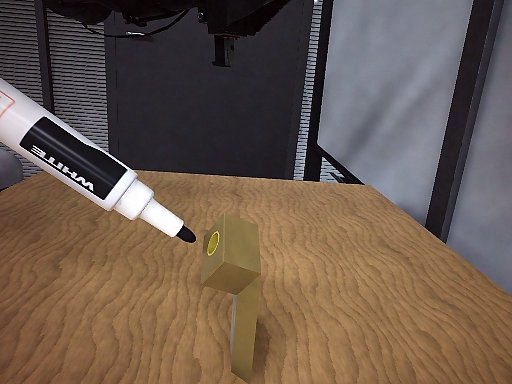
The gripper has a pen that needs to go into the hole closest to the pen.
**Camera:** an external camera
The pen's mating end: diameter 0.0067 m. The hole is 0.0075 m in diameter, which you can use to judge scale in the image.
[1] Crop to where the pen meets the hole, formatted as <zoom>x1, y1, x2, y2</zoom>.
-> <zoom>110, 170, 250, 310</zoom>
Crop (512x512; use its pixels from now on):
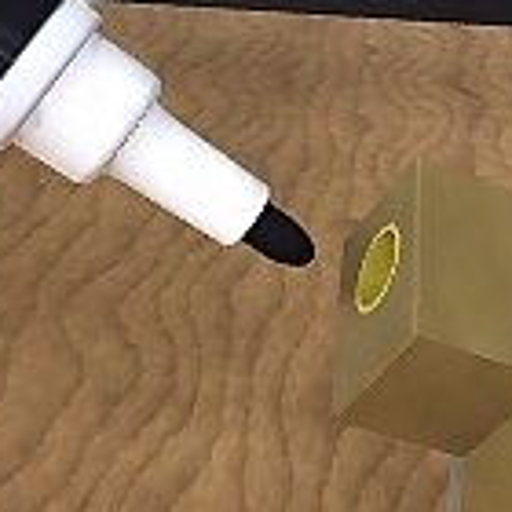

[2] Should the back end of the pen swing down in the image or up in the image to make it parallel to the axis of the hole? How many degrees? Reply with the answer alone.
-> 15 deg down

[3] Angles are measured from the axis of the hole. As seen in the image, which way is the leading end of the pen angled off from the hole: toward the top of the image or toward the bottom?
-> bottom

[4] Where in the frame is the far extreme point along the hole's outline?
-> [364, 264]

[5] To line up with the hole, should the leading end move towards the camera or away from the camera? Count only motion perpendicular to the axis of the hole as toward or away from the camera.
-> Away

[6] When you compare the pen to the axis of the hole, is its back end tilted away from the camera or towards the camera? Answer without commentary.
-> Away

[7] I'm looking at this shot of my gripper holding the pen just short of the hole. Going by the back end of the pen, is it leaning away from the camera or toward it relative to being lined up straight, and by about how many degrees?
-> Away from the camera, 5°

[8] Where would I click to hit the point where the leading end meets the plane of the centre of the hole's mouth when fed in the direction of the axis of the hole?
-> [382, 283]

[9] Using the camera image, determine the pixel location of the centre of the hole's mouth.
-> [377, 268]

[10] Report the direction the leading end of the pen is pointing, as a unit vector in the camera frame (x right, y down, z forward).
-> [0.77, 0.58, 0.27]

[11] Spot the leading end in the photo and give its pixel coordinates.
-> [312, 259]

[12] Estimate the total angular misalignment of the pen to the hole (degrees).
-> 16
